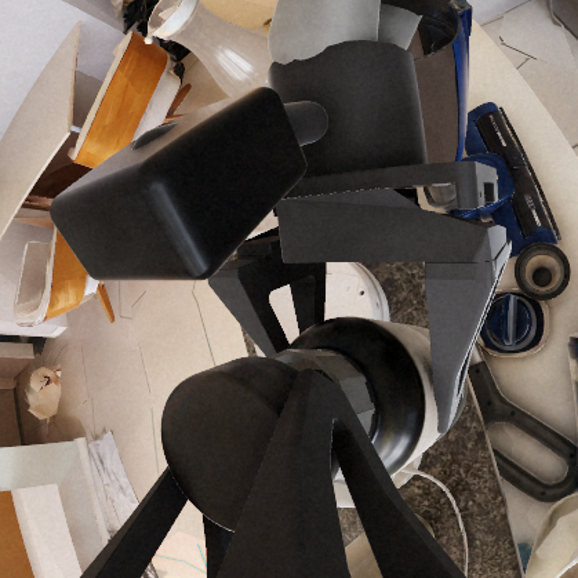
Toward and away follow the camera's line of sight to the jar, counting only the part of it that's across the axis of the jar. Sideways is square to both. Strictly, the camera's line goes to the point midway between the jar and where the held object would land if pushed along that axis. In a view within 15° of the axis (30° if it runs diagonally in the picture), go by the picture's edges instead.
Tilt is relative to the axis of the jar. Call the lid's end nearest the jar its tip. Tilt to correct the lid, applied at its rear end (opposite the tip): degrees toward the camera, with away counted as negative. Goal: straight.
-3°
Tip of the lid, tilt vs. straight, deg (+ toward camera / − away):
-3°
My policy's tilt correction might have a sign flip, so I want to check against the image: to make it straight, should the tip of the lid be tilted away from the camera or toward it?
The tip should be tilted toward the camera.
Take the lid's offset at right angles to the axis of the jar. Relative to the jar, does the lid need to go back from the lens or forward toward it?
Forward toward the lens, 1.9 mm.
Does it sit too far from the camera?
Yes.
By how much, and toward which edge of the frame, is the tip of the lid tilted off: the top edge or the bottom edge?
13° toward the top edge
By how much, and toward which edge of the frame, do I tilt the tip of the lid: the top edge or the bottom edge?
13° toward the bottom edge
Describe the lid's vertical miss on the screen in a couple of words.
Too far down
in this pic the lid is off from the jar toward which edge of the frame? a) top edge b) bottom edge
b
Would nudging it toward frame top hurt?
No
